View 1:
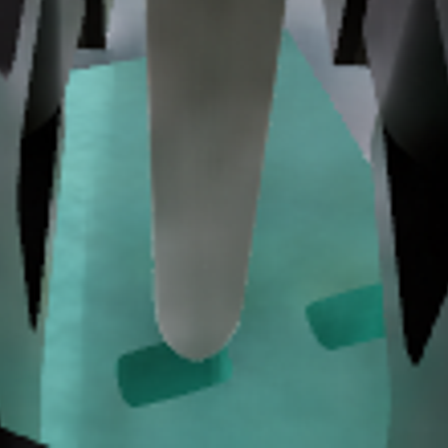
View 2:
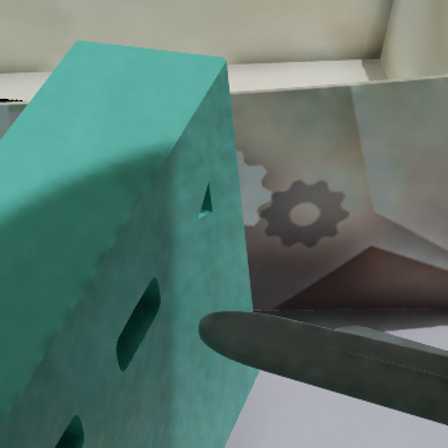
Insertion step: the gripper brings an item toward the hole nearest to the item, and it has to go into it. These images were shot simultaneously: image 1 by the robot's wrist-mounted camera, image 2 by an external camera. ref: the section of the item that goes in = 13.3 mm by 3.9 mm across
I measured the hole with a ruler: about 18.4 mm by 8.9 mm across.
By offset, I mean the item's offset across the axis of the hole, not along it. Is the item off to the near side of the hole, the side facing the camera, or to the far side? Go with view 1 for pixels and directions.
near
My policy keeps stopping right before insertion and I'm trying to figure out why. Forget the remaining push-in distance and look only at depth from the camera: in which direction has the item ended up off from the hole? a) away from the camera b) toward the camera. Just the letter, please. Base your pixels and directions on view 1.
b
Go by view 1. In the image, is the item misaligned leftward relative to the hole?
No
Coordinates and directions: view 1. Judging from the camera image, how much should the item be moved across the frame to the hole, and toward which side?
3.2 mm toward the left
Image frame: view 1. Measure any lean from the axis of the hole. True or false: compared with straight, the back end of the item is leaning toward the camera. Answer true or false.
false
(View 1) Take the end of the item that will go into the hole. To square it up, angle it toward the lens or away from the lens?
Away from the lens
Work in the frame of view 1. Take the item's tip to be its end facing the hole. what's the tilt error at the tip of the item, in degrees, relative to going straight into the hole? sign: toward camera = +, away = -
+2°
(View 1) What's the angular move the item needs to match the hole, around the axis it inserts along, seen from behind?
15 degrees counterclockwise
